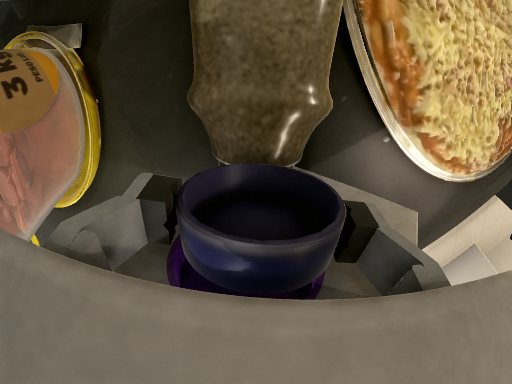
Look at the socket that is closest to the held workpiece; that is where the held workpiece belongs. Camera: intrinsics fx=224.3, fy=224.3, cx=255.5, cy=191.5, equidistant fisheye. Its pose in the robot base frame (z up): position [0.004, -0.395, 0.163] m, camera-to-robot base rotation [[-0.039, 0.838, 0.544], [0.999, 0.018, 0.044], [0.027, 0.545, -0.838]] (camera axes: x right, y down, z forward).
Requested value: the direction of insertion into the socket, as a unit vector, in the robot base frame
[1.00, 0.00, 0.00]

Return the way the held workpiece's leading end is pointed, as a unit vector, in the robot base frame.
[0.99, -0.03, 0.11]

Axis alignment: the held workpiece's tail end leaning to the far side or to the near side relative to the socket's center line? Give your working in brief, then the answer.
Leading end at (257, 238)
20 mm back along its center line: (262, 190)
If it were straight, that would be at (260, 194)
The difference has a component of 3.7 px to the far side
At about 1.66 px/mm, that's 3.7 / 1.66 = 2.2 mm
Its tail end leans asin(2.2 / 20) = 6° that way, so its leading end points to the near side
Final answer: Far side

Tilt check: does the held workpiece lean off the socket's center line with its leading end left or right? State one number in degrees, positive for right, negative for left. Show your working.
Leading end at (257, 238)
20 mm back along its center line: (262, 190)
If it were straight, that would be at (260, 194)
The difference has a component of 1.5 px right
At about 3.04 px/mm, that's 1.5 / 3.04 = 0.5 mm
Its tail end leans asin(0.5 / 20) = 1° that way, so its leading end points left
Final answer: -1

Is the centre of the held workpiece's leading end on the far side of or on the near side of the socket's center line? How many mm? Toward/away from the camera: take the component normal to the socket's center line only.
Near side, 0.7 mm

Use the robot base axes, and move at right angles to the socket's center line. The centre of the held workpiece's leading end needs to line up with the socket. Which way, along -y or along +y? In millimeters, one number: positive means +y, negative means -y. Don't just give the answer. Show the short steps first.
Move right ≈ -4.5 mm, along [0.00, 1.00, 0.04]
Move to the far side ≈ 0.7 mm, along [0.00, 0.04, -1.00]
y: -4.5 × 1.0 + 0.7 × 0.04 = -4.5 mm
Final answer: -4.5

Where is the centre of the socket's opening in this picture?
(246, 255)

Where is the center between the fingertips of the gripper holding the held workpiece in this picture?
(260, 202)

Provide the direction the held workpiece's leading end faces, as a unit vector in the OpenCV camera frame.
[-0.06, 0.89, 0.45]

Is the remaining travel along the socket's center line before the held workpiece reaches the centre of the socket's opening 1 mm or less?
No

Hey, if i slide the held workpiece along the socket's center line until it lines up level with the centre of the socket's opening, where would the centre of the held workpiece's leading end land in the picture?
(256, 257)
